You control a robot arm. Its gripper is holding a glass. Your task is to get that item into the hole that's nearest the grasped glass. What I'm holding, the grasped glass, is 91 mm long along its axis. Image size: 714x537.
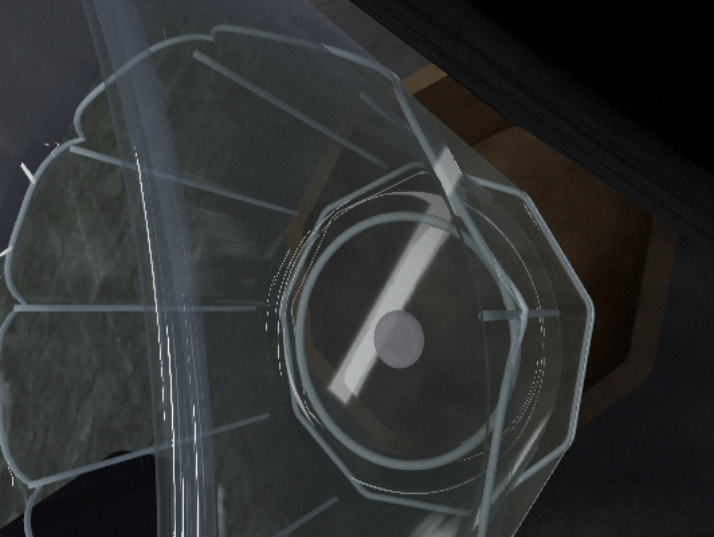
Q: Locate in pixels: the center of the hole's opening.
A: x=452, y=254
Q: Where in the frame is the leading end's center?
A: x=419, y=336
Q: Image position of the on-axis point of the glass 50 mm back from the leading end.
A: x=214, y=362
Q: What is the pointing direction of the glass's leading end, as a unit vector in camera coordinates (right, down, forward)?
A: [0.49, 0.03, 0.87]
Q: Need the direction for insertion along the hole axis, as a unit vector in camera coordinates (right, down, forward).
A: [0.47, 0.11, 0.88]
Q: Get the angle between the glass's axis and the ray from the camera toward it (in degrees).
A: 28°
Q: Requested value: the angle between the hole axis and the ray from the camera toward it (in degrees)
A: 25°
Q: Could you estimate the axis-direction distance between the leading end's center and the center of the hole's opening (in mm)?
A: 6.2 mm
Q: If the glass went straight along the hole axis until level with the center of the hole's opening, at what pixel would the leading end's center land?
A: x=433, y=336
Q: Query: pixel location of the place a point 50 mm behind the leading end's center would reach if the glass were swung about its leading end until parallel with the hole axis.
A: x=223, y=331
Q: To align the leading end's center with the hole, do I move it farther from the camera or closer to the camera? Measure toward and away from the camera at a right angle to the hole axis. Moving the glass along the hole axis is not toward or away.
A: closer
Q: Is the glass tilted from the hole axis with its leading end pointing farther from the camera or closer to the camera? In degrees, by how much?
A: closer, 1°
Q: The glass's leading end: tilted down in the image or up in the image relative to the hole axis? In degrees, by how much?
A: up, 4°
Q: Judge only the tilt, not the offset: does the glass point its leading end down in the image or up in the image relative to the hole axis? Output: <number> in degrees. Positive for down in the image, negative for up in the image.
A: -4
